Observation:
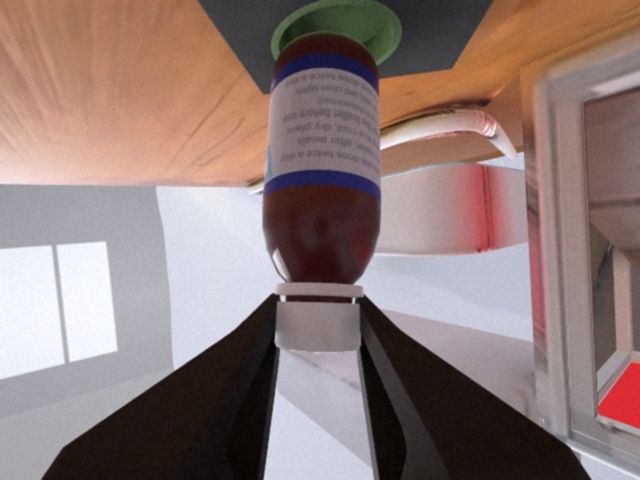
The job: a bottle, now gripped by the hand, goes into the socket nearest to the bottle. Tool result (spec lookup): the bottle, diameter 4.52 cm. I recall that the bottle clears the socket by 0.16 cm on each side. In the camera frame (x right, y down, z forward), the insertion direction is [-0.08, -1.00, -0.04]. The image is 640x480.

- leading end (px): [325, 73]
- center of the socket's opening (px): [335, 47]
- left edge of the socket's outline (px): [280, 54]
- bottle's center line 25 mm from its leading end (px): [324, 124]
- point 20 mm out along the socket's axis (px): [339, 94]
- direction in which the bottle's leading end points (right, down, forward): [0.03, -0.98, 0.22]
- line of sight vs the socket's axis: 60°
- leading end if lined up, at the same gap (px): [337, 72]
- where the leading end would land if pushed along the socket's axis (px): [323, 48]
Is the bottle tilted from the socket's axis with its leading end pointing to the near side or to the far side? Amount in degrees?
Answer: 15° to the far side
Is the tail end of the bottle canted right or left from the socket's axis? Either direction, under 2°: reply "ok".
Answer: left
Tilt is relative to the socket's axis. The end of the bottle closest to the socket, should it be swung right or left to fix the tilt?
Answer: It should be swung left.
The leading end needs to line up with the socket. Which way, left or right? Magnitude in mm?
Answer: 5.1 mm right
